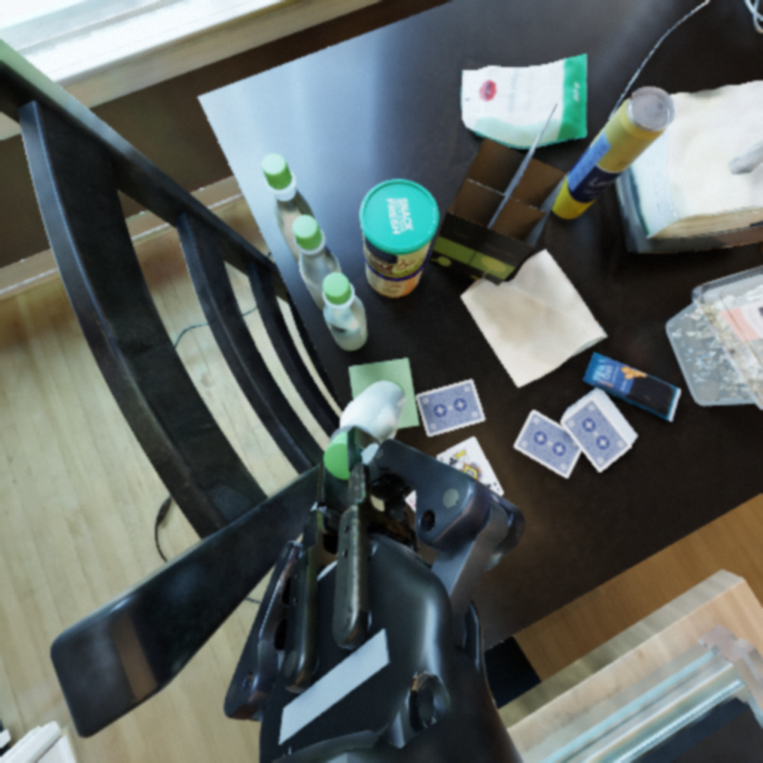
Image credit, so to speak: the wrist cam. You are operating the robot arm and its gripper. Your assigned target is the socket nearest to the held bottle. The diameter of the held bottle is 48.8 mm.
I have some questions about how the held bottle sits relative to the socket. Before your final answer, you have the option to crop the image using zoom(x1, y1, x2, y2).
zoom(320, 310, 470, 460)
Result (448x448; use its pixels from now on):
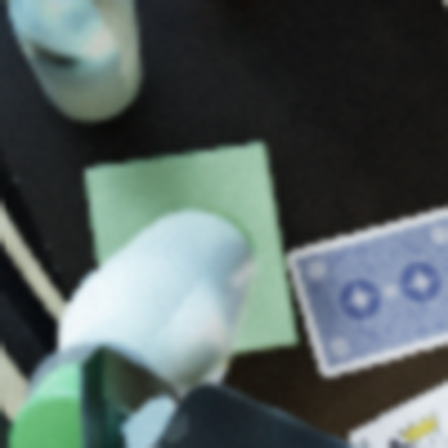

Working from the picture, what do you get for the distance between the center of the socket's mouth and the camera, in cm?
35.9 cm

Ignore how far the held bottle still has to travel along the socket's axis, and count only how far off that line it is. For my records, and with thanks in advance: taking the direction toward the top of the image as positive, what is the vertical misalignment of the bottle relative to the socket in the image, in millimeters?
-5 mm

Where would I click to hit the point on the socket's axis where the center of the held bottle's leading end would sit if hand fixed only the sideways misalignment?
(202, 259)

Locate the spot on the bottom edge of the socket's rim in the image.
(199, 323)

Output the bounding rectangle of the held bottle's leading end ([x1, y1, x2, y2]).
[131, 211, 256, 332]

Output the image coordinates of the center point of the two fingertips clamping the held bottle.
(87, 422)

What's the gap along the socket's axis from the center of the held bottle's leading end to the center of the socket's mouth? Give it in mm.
Unclear when looking along the axis: probably 8 to 45 mm. A look from the side would help.

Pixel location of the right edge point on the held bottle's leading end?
(256, 275)

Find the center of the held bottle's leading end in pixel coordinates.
(193, 272)

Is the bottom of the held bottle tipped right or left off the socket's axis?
right

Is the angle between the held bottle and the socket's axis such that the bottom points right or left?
right

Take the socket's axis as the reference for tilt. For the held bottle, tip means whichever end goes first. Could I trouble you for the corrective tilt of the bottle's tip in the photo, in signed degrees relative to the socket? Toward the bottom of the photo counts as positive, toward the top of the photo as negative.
+16°

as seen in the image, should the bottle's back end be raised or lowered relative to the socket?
it should be raised.

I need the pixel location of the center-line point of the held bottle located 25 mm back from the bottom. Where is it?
(182, 287)

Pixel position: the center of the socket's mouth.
(199, 264)

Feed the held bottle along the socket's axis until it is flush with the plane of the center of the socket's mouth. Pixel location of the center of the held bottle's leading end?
(190, 276)

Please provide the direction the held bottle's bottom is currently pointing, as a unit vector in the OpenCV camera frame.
[0.17, -0.15, 0.97]
